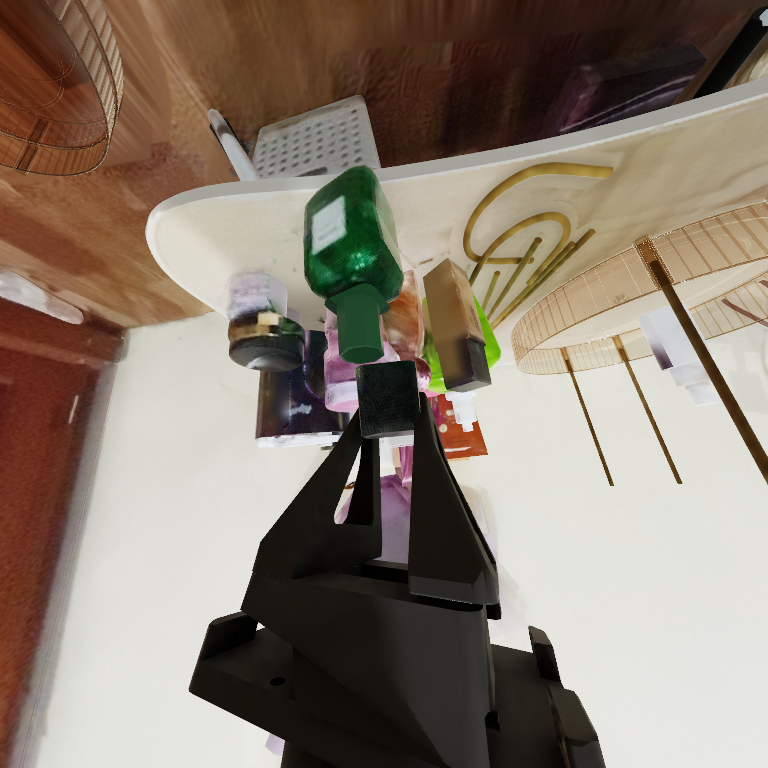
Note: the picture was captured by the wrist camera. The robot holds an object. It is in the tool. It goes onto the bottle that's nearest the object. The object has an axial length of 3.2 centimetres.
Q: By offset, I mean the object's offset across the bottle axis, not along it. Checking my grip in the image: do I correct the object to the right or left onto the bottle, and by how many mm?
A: Left, 11.7 mm

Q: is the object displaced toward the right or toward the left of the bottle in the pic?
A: toward the right

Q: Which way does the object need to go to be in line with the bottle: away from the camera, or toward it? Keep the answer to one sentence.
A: It needs to go toward the camera.
